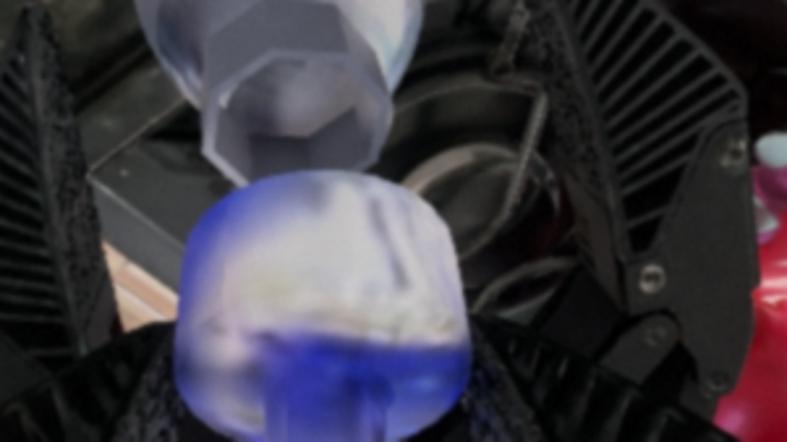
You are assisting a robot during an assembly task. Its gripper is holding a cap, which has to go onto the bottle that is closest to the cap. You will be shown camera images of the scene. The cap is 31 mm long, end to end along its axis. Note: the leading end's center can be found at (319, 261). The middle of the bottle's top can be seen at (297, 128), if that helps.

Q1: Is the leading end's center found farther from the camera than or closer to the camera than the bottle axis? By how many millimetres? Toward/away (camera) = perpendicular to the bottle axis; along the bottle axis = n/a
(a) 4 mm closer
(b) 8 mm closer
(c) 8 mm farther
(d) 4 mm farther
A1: d
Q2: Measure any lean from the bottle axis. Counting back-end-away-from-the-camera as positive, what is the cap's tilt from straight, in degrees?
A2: 5 degrees
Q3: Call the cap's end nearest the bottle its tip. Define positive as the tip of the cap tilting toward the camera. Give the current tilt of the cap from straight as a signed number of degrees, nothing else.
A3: 5
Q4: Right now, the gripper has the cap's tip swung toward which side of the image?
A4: Right
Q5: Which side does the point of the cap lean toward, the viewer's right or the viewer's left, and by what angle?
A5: The viewer's right, 6°
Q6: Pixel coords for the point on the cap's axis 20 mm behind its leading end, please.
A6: (325, 430)
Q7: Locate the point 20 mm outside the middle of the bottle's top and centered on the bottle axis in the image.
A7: (317, 239)
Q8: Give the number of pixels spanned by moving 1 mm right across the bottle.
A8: 7.9
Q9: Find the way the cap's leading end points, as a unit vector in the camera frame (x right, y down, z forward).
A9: [-0.02, -0.63, 0.77]
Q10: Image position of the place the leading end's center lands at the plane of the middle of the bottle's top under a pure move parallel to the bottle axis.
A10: (299, 152)
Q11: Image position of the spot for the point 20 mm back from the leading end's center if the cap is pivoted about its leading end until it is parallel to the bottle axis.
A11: (346, 416)
